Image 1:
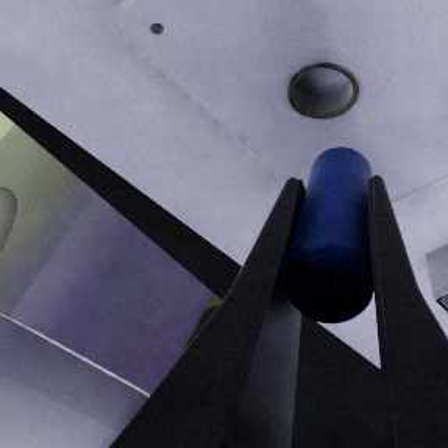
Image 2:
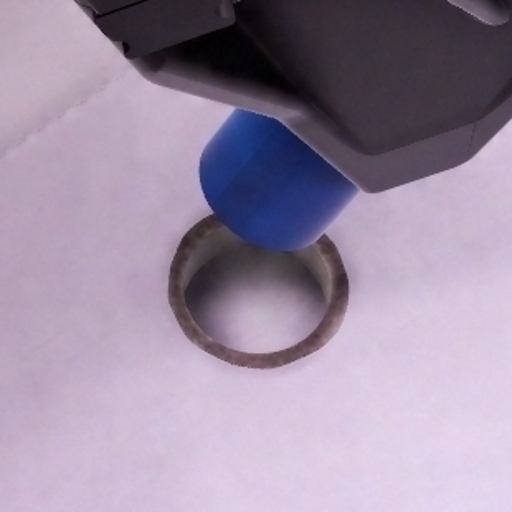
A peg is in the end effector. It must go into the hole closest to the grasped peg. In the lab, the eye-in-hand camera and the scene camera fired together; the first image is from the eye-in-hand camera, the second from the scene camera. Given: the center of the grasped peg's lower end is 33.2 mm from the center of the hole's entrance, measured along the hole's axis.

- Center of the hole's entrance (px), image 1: [323, 92]
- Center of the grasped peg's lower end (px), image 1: [341, 175]
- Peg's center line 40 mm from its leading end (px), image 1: [331, 259]
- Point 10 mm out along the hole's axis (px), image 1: [324, 114]
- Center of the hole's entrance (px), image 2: [257, 285]
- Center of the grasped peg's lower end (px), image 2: [264, 189]
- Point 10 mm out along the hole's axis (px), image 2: [261, 249]
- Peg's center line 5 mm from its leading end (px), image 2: [283, 166]
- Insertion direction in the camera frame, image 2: [-0.10, 0.42, 0.90]
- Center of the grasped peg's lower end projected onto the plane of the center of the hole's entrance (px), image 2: [252, 314]
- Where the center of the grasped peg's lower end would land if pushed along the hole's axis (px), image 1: [336, 94]
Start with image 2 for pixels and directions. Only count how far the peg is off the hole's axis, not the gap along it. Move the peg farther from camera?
Yes
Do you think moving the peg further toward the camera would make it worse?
Yes
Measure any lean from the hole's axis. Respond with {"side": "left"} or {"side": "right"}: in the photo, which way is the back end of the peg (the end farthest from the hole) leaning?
{"side": "right"}
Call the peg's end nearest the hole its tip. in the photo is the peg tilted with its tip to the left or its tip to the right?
left
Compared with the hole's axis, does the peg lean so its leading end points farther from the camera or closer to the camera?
Closer
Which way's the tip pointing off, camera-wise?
Toward the camera.
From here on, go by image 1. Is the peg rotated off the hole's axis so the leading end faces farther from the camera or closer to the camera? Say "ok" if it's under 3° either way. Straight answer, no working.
Farther
